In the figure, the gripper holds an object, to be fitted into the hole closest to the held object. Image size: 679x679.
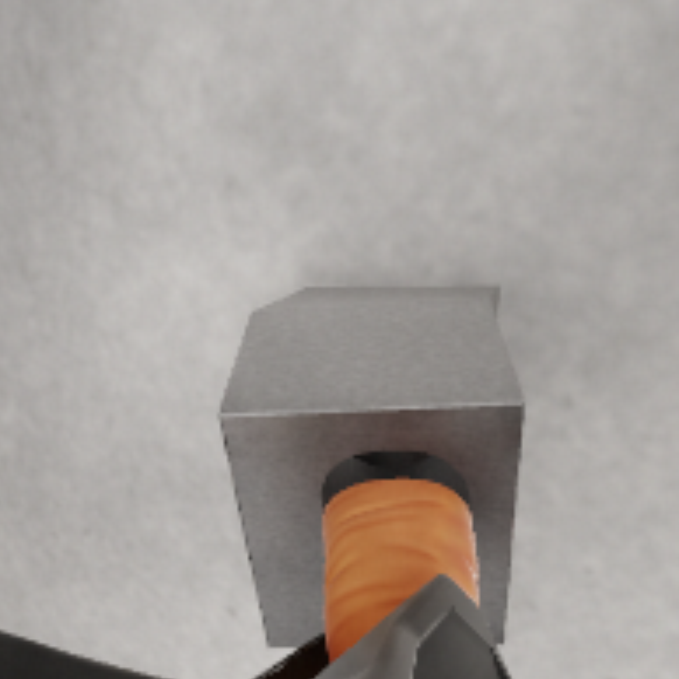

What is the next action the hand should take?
It's lined up and straight, so guide it straight in.
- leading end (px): (394, 527)
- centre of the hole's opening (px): (392, 508)
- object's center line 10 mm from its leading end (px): (397, 565)
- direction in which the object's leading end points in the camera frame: [0.02, -0.57, 0.82]
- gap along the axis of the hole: 5.8 mm
